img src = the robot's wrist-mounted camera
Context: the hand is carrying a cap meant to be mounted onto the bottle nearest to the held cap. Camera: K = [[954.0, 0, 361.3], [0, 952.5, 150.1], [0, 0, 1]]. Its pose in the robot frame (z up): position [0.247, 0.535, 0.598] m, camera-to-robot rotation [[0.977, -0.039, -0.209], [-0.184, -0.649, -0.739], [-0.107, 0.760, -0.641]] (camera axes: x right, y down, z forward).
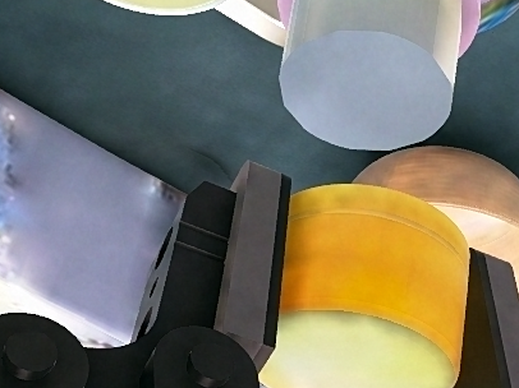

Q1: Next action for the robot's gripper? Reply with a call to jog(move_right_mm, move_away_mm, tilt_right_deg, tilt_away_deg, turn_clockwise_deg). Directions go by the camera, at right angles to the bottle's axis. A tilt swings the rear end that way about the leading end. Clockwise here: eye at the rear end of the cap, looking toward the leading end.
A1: jog(-3.2, -15.0, 1, 0, 0)
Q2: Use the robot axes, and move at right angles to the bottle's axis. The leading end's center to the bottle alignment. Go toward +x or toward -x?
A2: +x
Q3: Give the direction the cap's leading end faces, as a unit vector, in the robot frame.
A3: [0.02, -0.01, -1.00]
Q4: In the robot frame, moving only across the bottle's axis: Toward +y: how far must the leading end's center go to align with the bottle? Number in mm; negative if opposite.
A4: +15.3
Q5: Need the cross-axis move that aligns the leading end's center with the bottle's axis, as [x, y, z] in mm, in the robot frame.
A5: [0.9, 15.3, 0.0]
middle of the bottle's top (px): (365, 94)
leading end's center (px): (365, 247)
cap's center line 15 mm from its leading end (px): (352, 333)
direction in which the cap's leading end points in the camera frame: [0.13, -0.76, 0.64]
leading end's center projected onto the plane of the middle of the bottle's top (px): (376, 158)
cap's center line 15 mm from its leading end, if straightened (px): (354, 333)
